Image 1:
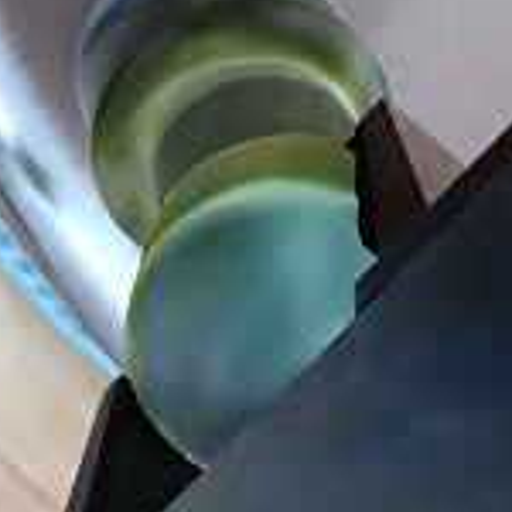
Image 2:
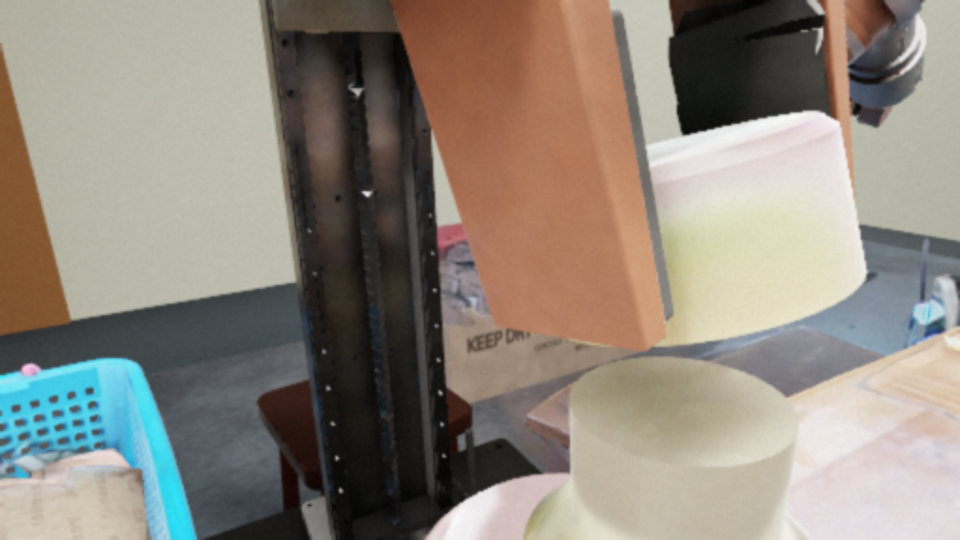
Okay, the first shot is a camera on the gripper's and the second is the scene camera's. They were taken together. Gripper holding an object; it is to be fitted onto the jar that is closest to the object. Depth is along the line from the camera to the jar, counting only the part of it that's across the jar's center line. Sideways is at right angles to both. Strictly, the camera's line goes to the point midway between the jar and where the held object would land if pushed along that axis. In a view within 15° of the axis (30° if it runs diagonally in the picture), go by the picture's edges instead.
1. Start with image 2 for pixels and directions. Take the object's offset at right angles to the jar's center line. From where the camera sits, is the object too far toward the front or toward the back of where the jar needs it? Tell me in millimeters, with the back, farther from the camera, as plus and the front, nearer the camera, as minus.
-1.8 mm

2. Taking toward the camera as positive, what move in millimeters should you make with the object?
-1.8 mm

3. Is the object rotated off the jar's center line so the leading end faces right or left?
right

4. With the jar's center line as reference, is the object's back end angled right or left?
left

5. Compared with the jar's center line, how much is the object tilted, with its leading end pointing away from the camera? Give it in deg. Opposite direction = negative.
0
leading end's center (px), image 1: (304, 283)
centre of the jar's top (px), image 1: (276, 211)
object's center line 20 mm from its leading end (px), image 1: (298, 346)
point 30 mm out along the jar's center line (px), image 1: (315, 298)
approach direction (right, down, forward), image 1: [-0.22, -0.33, 0.92]
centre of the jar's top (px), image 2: (678, 402)
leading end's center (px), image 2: (689, 288)
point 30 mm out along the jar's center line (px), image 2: (690, 237)
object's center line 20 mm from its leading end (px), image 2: (664, 168)
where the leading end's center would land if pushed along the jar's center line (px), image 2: (680, 407)
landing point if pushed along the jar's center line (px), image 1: (276, 221)
